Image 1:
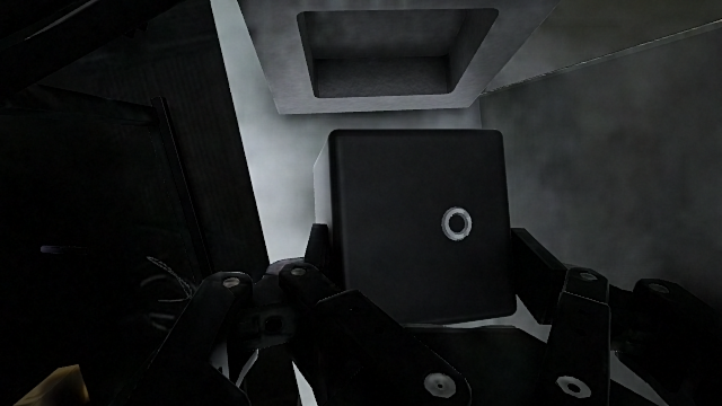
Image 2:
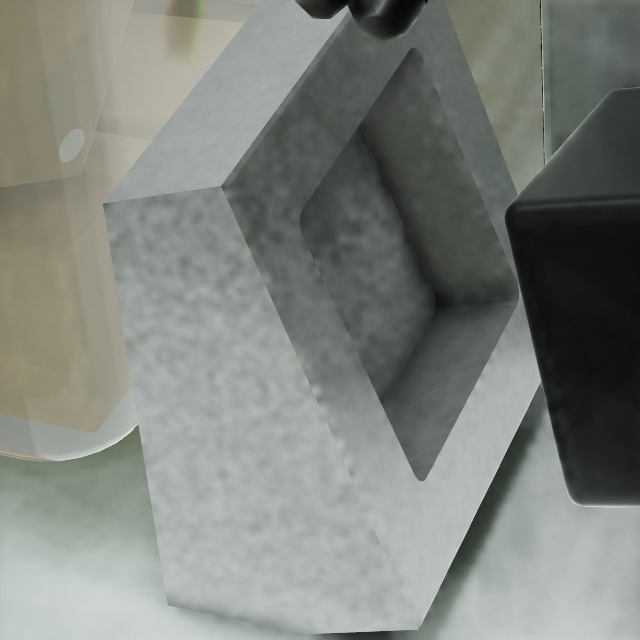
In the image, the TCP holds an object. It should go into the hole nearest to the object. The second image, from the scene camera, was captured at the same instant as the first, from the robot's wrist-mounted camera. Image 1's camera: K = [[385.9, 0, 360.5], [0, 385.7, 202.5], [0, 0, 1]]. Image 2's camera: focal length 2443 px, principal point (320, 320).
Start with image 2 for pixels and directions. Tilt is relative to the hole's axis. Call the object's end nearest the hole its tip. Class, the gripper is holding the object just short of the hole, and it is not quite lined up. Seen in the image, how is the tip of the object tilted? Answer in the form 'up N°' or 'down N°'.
up 4°

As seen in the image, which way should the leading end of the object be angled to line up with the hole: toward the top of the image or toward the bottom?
bottom
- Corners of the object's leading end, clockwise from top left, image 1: (331, 126), (509, 127), (435, 159), (308, 162)
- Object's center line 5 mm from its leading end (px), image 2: (607, 292)
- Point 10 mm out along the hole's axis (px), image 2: (457, 255)
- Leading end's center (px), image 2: (585, 293)
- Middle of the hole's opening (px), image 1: (390, 61)
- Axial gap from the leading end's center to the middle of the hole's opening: 3.57 cm
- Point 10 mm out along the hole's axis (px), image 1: (392, 82)
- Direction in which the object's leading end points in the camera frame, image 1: [-0.07, -1.00, 0.07]
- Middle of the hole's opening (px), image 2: (418, 260)

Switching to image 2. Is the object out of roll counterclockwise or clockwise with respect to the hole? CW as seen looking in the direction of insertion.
Clockwise

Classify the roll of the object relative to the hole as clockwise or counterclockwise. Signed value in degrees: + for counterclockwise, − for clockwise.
-10

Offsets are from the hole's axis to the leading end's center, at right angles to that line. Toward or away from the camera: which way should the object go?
Toward the camera

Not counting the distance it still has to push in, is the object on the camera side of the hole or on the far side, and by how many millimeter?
On the far side, 9.1 mm.
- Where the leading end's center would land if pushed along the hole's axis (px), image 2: (442, 309)
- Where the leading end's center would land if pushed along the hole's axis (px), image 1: (389, 77)
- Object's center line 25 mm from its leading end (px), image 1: (399, 199)

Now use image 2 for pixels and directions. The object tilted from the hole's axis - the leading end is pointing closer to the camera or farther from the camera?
Closer
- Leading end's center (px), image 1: (395, 147)
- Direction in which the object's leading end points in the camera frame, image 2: [-0.89, 0.04, 0.45]
